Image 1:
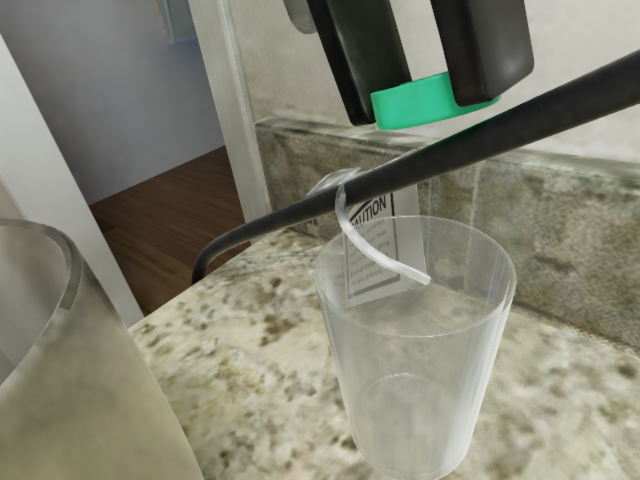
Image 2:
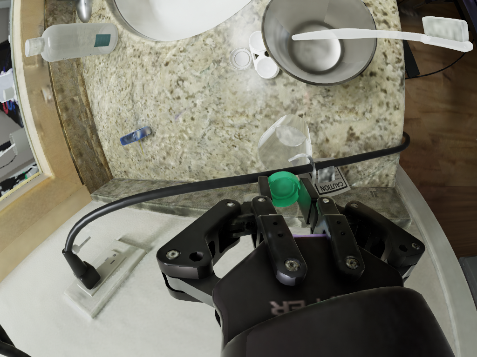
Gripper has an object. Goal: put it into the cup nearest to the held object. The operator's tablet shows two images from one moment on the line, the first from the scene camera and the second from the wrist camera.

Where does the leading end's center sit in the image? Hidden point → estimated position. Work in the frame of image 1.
[437, 115]

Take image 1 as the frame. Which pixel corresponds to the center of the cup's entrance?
[409, 263]

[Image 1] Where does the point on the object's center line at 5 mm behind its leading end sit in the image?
[433, 94]

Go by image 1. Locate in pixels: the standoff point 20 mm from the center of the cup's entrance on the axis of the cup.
[410, 198]

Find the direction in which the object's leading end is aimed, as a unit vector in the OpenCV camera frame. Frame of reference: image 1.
[0.26, 0.91, 0.32]

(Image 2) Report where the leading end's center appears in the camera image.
[281, 186]

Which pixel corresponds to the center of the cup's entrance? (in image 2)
[284, 152]

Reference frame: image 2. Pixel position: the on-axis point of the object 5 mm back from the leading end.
[282, 189]

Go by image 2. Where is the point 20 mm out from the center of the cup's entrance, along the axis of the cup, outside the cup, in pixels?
[281, 160]

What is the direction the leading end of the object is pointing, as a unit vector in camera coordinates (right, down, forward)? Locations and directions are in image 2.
[0.05, -0.54, 0.84]

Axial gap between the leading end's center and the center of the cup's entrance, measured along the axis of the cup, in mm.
35 mm

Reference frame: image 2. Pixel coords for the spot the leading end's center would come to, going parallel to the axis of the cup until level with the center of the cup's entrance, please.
[287, 168]

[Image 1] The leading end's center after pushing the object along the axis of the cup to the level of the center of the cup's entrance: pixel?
[431, 232]

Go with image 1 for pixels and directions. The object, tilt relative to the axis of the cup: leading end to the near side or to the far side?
near side

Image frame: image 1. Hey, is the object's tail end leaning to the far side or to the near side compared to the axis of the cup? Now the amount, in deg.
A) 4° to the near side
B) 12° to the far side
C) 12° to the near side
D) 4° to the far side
B

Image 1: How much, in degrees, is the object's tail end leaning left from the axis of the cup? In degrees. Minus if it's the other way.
11

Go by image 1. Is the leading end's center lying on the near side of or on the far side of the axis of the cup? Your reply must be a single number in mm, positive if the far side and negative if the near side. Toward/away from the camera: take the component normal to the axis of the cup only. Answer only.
16
